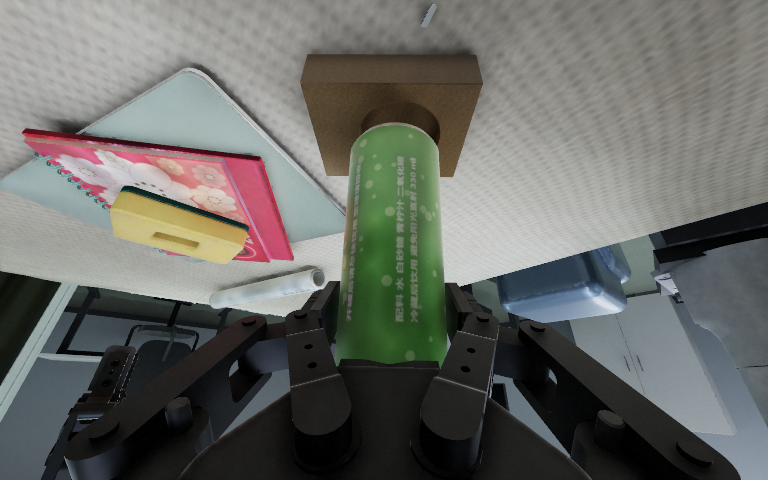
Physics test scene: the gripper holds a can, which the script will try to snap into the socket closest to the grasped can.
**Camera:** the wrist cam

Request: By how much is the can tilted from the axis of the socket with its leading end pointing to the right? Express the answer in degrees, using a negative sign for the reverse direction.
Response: 1

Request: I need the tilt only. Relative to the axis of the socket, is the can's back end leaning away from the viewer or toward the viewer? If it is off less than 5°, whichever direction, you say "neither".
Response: Away

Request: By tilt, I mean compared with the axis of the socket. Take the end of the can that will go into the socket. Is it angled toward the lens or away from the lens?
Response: Toward the lens

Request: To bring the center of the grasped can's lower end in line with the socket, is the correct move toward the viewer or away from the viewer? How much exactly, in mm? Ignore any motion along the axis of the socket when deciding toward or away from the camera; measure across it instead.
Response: Away, 8 mm

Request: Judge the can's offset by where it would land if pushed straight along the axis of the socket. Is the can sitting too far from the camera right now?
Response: No

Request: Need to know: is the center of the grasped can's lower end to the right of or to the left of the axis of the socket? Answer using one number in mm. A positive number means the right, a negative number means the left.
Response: -3

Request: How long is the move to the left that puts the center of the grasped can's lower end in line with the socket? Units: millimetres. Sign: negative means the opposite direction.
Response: -3
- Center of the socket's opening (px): (399, 138)
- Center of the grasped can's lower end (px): (394, 148)
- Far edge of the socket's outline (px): (398, 166)
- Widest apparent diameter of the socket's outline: 82 px
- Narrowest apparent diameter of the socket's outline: 65 px
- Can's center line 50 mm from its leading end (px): (393, 219)
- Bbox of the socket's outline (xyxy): [358, 101, 440, 166]
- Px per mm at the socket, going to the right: 1.4
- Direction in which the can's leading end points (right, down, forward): [0.03, -0.95, 0.33]
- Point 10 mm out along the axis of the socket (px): (399, 148)
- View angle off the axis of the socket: 42°

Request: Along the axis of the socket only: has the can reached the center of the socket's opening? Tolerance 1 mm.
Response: No
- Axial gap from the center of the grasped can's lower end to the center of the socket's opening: 18 mm
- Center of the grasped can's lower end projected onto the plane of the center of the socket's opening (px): (394, 129)
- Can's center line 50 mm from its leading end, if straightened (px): (394, 213)
